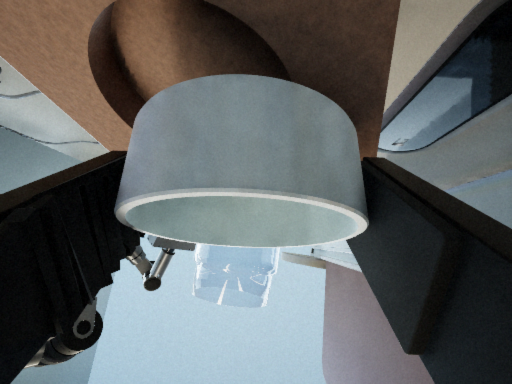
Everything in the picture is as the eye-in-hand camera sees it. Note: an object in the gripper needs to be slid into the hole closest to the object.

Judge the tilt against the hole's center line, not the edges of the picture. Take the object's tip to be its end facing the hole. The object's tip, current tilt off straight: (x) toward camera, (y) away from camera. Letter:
x
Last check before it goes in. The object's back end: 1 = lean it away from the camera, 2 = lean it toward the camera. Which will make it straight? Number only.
2
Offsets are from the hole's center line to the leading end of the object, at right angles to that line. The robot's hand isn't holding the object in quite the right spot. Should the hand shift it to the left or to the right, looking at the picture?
It should shift it to the left.
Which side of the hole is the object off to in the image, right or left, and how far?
Right, 20.6 mm
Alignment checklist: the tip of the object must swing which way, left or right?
right
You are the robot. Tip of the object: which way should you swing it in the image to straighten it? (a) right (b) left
a
